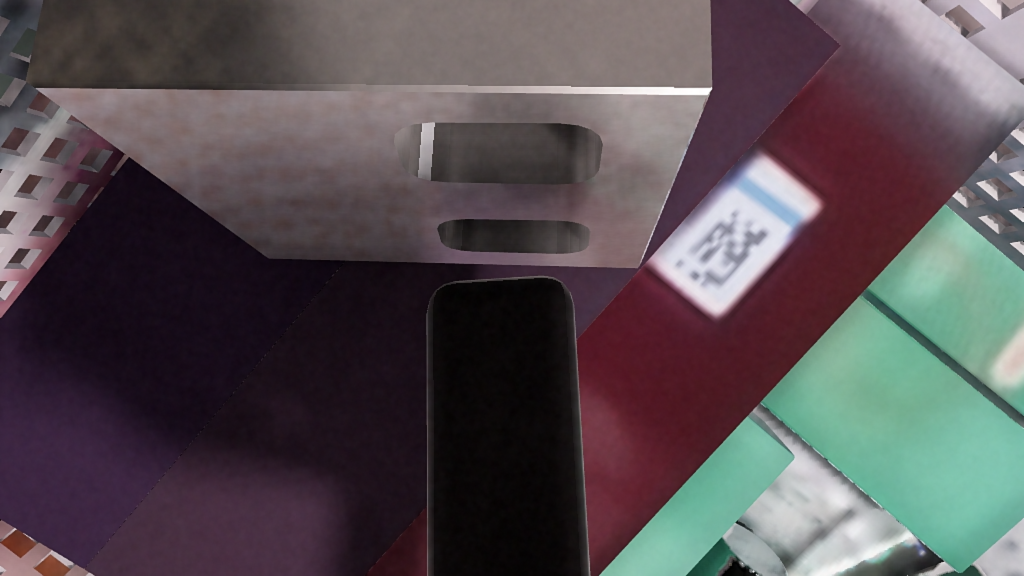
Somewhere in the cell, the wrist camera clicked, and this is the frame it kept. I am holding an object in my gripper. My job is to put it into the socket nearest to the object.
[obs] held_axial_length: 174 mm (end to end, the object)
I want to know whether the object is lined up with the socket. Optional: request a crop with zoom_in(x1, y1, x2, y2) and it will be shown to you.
zoom_in(220, 76, 720, 576)
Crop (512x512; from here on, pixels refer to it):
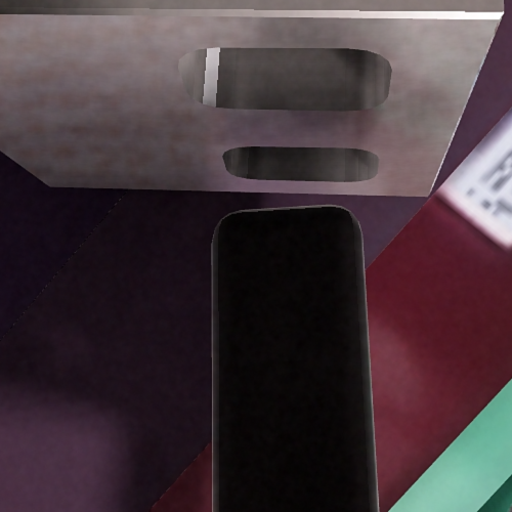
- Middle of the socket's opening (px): [300, 165]
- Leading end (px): [286, 217]
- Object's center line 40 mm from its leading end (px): [294, 480]
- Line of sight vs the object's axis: 68°
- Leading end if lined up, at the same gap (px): [298, 212]
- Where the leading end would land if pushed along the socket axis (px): [288, 172]
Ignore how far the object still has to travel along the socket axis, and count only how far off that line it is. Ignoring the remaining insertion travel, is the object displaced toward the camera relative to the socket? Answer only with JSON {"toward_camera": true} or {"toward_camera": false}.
{"toward_camera": false}
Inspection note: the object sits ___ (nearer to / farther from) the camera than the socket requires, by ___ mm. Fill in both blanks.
Farther from, 4.0 mm
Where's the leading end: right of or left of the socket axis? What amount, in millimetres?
Left, 1.8 mm
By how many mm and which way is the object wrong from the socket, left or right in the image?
1.8 mm left
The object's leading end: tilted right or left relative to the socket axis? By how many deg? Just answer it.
Left, 4°
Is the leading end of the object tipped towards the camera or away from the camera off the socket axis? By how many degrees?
Away, 9°
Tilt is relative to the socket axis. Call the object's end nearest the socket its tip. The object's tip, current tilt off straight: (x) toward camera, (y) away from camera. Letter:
y
